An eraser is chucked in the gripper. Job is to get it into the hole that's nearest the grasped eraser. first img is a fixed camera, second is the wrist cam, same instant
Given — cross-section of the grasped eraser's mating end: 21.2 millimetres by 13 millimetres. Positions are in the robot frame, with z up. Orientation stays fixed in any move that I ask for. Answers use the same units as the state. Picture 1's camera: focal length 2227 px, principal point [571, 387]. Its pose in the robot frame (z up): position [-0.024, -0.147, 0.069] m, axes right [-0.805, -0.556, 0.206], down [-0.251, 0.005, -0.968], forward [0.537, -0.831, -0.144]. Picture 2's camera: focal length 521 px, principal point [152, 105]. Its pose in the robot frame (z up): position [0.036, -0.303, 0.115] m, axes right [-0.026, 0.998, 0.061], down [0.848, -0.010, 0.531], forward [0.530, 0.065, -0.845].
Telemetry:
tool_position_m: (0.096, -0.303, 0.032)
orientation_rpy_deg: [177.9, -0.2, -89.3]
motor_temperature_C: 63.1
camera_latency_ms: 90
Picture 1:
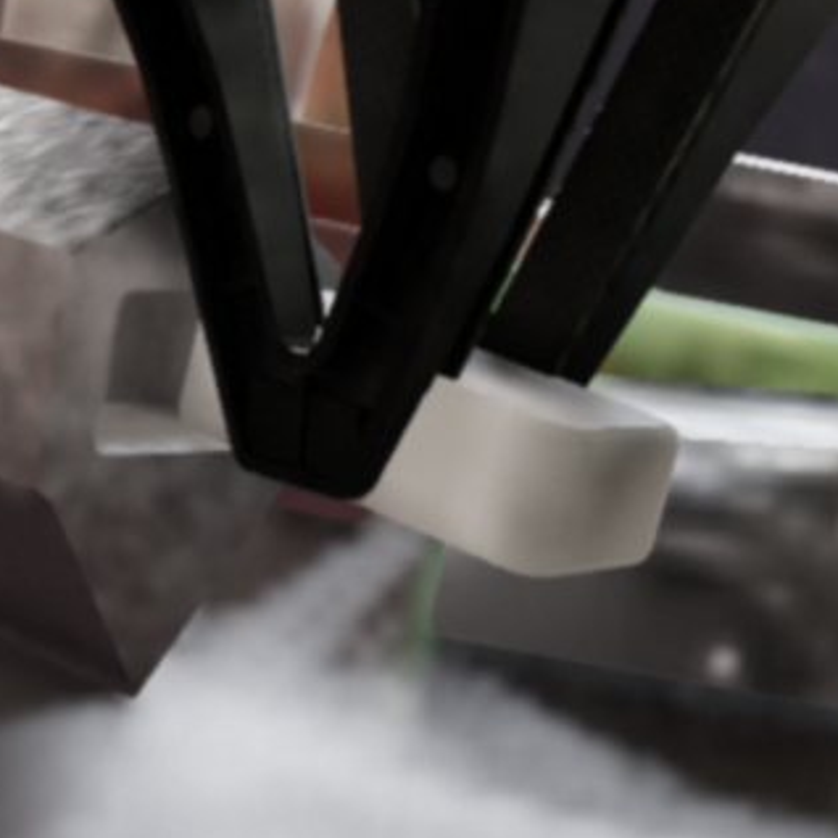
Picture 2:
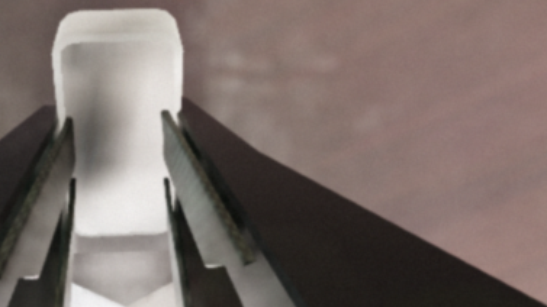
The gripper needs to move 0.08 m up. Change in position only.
(0.000, 0.000, 0.080)

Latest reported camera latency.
90 ms
